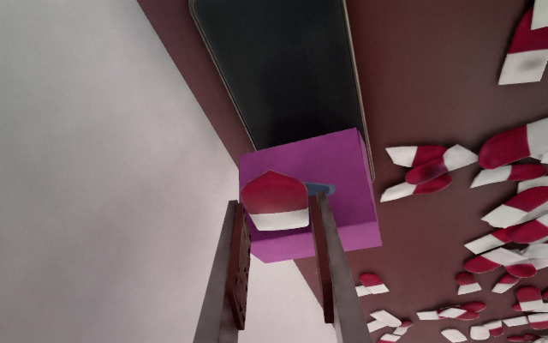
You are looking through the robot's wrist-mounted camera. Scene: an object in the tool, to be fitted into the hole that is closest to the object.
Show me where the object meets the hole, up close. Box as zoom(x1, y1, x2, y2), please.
zoom(170, 130, 340, 300)
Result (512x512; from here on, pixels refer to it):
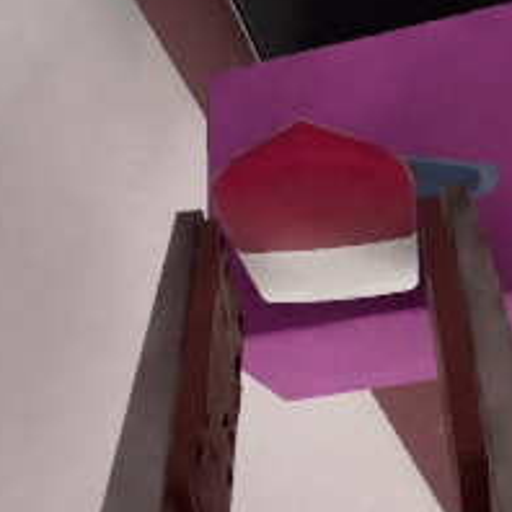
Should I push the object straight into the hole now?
Not yet. Tilt the object's tail end 12° left and 3° up in the image, pivoting on its leading end. Move the object 0.008 m right and 0.018 m up in the image. Then slide it straight in.
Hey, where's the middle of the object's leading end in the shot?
(339, 284)
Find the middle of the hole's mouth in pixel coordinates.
(393, 185)
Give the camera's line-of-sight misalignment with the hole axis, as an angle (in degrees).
29°
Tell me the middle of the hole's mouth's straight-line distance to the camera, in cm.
17.5 cm
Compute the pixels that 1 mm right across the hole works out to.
5.9
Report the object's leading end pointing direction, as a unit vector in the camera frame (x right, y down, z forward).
[0.11, 0.44, 0.89]
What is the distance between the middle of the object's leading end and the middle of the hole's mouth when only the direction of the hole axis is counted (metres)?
0.006 m
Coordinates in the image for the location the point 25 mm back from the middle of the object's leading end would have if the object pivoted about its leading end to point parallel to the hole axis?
(284, 222)
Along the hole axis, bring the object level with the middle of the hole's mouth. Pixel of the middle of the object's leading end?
(350, 296)
